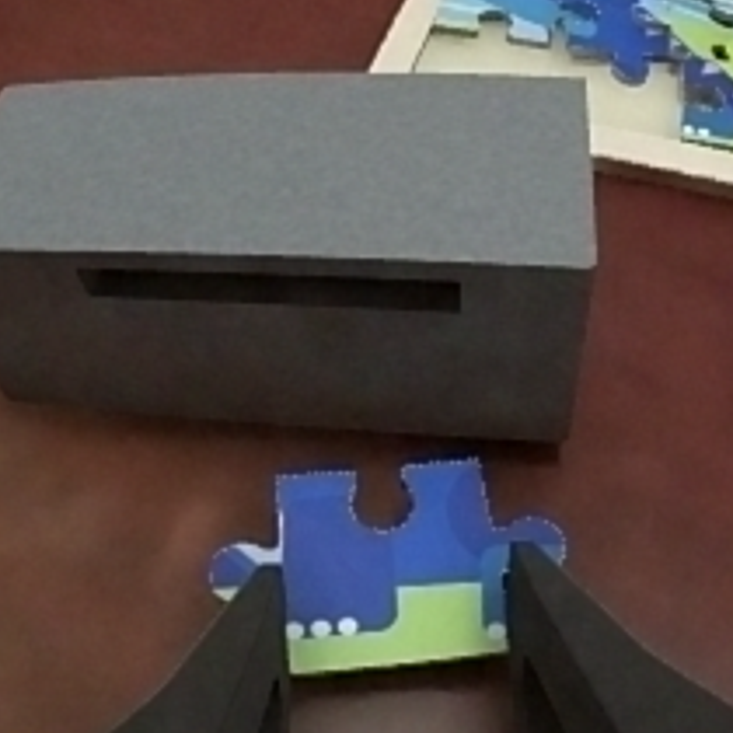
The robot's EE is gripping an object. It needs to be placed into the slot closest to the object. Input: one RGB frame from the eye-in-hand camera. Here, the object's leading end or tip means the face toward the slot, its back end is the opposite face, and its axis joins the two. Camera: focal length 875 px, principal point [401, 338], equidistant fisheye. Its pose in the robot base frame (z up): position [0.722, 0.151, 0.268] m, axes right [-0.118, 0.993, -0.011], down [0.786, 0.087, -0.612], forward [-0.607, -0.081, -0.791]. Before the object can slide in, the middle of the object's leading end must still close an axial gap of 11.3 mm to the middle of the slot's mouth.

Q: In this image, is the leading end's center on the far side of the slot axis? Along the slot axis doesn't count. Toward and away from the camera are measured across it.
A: yes
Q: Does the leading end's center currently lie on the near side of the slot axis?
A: no
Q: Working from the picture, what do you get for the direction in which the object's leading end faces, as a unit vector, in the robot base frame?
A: [-0.97, -0.24, 0.01]
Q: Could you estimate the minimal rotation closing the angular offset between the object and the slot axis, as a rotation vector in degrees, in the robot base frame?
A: [0, -1, -14]
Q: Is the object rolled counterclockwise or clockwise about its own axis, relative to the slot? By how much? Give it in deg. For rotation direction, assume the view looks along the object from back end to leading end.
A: clockwise, 7°
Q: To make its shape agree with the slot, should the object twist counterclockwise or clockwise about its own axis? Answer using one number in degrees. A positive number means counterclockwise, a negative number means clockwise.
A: 7
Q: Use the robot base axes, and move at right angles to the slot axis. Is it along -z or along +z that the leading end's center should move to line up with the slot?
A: +z
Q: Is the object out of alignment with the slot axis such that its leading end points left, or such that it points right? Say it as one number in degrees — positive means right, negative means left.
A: -14
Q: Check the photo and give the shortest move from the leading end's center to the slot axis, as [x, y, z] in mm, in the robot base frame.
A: [0.0, -16.4, 25.5]
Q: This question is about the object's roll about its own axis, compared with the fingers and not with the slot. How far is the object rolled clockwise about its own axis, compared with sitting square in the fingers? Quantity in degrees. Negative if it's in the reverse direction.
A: 2
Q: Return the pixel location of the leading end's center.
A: [377, 472]
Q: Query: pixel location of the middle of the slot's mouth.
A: [259, 288]
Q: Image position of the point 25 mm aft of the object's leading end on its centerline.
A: [399, 635]
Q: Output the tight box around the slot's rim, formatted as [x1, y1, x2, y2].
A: [74, 267, 461, 313]
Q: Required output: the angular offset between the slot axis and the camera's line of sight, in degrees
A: 51°
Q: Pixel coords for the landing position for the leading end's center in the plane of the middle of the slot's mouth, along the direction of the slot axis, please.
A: [387, 407]
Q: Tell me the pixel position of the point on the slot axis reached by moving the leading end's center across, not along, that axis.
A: [239, 357]
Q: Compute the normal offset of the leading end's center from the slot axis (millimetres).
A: 30.3 mm
